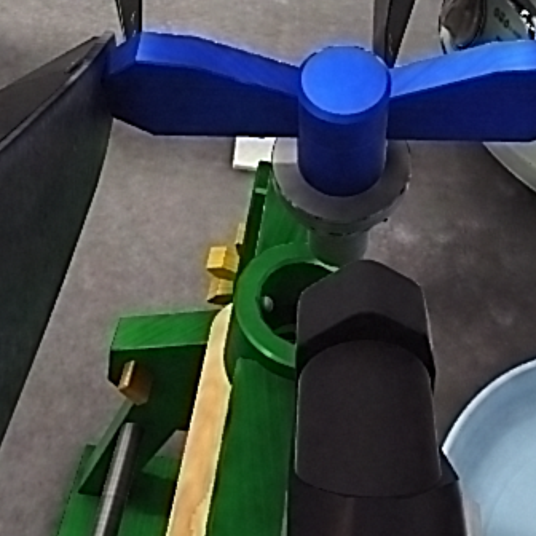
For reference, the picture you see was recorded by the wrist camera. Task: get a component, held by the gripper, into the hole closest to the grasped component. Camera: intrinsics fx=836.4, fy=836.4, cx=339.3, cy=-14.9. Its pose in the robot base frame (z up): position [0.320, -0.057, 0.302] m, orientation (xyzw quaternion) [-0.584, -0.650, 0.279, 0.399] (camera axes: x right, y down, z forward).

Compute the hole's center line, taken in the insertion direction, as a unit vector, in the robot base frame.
[0.00, 0.00, -1.00]
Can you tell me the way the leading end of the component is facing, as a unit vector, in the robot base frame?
[-0.24, 0.17, -0.96]
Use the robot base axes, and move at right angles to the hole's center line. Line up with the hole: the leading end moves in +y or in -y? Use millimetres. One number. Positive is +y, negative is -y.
-3
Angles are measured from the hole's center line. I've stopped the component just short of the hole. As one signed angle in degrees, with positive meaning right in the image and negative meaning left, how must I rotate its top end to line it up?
7°
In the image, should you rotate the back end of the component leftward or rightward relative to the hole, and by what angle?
Rightward, 7°
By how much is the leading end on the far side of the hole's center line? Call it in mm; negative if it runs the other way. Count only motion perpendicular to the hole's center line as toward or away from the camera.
3
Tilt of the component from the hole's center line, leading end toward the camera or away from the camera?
Away
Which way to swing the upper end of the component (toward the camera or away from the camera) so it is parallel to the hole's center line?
Away
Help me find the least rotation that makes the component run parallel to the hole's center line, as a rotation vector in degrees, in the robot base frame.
[-10, -14, 0]
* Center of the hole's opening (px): [308, 300]
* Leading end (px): [338, 241]
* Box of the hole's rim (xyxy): [258, 259, 355, 345]
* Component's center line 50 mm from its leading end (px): [343, 88]
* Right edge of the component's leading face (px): [367, 248]
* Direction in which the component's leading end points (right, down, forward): [-0.02, 0.69, 0.72]
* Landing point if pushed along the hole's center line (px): [324, 290]
